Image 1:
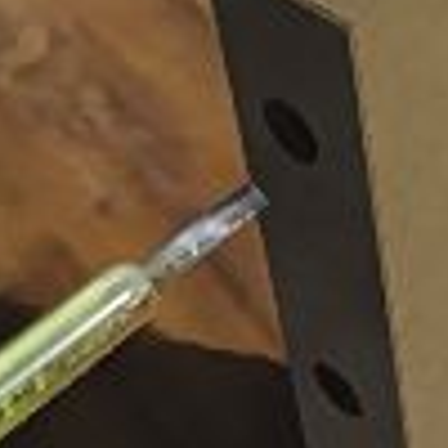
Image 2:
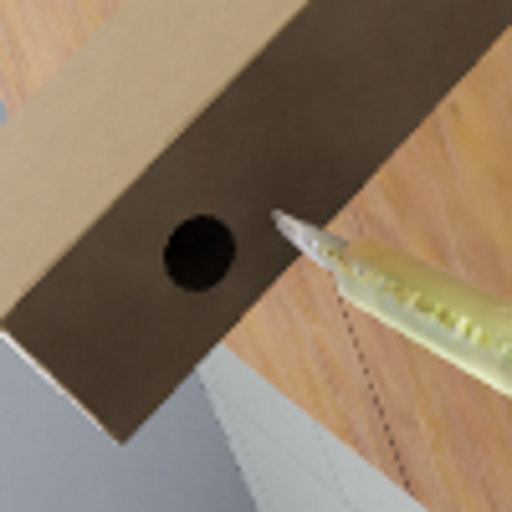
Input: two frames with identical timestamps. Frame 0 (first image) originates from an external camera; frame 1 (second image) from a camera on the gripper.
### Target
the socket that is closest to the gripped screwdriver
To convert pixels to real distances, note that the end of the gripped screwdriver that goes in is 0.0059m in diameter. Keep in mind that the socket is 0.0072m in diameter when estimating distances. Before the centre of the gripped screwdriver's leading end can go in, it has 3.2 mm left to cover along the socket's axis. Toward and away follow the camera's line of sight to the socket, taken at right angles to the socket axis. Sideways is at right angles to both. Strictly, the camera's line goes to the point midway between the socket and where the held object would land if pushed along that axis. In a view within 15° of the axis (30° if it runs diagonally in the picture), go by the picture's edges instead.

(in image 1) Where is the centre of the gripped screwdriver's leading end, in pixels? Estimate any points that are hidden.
(259, 191)

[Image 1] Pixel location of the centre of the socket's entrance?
(290, 130)

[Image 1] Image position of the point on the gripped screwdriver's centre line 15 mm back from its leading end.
(134, 288)

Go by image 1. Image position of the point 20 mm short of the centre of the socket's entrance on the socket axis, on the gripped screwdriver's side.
(117, 263)

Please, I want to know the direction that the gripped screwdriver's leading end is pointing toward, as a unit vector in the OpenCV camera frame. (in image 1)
[0.73, -0.52, 0.45]

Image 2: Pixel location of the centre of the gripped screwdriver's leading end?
(279, 223)

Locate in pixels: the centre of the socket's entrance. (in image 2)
(199, 253)

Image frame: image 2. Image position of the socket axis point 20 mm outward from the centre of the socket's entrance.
(306, 317)

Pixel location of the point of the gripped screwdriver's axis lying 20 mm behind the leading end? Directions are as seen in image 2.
(394, 285)

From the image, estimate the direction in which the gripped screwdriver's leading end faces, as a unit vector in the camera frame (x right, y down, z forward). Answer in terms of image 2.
[-0.55, -0.11, 0.83]

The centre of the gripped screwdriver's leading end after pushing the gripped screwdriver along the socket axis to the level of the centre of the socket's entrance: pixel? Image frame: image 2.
(263, 215)

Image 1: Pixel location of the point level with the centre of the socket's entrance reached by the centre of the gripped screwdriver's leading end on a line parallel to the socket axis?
(284, 172)

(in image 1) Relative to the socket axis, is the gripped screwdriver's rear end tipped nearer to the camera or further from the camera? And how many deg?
Nearer, 1 degree

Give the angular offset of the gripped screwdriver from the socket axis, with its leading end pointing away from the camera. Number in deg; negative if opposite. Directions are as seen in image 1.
1

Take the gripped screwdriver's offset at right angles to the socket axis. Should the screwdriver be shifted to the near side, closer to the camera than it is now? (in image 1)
Yes

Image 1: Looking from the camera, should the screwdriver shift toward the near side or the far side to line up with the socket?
Near side

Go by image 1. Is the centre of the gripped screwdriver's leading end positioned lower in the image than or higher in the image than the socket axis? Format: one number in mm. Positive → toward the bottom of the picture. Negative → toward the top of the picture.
2.6

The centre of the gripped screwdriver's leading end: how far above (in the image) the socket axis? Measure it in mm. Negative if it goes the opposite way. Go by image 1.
-2.6

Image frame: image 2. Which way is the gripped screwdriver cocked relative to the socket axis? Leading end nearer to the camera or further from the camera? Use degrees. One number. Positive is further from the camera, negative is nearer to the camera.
0
